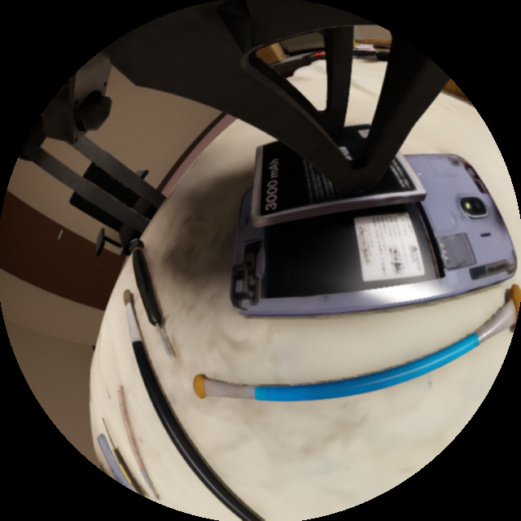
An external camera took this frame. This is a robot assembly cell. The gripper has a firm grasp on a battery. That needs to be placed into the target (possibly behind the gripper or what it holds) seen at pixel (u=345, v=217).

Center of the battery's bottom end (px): [328, 164]
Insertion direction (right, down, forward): [0.44, 0.36, 0.82]
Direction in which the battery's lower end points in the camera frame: [0.40, 0.37, 0.84]
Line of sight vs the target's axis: 34.2 degrees
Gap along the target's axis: 7.0 mm
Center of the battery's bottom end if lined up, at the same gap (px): [344, 208]
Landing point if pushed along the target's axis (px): [330, 174]
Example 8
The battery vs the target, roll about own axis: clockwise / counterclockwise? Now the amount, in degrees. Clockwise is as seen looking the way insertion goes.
Counterclockwise, 1.6 degrees
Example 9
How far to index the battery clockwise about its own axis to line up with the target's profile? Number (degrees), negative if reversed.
1.6
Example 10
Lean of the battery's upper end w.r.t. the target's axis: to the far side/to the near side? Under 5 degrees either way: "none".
none
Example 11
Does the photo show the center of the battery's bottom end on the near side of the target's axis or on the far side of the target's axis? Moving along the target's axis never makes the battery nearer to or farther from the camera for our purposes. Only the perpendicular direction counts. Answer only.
Far side
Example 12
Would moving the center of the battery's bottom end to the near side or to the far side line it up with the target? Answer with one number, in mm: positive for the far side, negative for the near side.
-29.3
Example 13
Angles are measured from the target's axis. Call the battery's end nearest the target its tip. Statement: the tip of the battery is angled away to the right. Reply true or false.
false
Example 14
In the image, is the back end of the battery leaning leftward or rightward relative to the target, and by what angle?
Rightward, 2.5°
